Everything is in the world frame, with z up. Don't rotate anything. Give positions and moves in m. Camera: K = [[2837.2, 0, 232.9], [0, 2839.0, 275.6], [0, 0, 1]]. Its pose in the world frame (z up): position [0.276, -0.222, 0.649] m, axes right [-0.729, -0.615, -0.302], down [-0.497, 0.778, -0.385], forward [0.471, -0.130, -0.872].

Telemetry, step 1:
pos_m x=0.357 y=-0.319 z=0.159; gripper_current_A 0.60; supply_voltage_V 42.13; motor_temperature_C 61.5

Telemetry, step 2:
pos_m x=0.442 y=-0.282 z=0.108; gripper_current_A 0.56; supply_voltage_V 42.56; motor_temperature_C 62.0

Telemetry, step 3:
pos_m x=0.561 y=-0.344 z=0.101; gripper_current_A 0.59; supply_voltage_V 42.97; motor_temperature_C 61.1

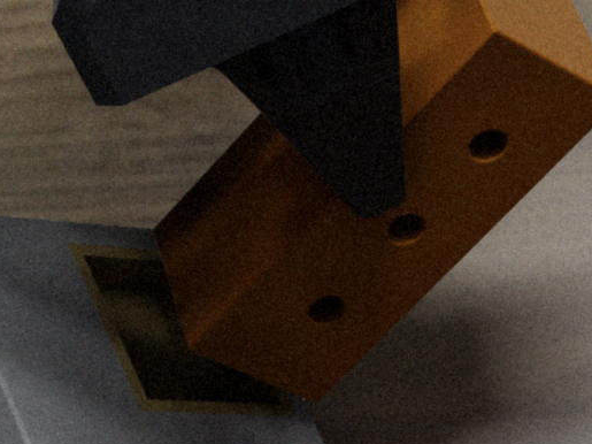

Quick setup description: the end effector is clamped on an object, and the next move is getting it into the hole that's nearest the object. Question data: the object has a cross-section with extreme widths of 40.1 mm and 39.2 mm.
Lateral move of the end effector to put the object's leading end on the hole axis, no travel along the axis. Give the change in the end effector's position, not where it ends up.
x=0.004 y=0.004 z=0.008
